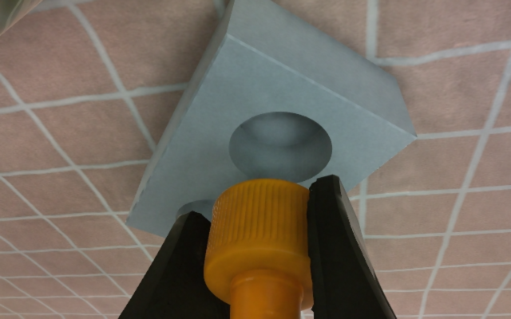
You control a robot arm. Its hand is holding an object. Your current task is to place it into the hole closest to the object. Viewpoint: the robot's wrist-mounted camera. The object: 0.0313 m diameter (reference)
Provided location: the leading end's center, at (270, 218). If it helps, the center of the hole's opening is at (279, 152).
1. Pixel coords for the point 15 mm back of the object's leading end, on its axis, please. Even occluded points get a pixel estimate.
(266, 267)

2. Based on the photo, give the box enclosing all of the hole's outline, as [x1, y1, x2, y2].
[228, 111, 331, 184]

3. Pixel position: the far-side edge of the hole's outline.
(278, 184)

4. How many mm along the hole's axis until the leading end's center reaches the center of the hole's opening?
24.9 mm

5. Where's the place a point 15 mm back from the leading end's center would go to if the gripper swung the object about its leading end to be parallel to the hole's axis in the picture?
(267, 270)

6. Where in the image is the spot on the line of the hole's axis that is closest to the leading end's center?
(278, 217)

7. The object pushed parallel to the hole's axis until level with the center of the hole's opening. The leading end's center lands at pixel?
(273, 152)

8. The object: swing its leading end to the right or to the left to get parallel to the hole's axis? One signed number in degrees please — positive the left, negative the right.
+1

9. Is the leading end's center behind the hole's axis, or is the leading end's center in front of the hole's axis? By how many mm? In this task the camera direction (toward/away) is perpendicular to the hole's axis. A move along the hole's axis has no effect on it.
0.3 mm behind

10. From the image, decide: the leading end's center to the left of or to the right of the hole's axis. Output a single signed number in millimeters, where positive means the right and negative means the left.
-2.1

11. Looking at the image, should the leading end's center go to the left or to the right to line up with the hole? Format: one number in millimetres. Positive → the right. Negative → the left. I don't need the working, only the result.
+2.1

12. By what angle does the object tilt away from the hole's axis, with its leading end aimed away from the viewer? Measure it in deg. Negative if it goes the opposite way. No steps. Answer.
+5

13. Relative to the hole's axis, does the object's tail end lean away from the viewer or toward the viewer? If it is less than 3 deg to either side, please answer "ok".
toward
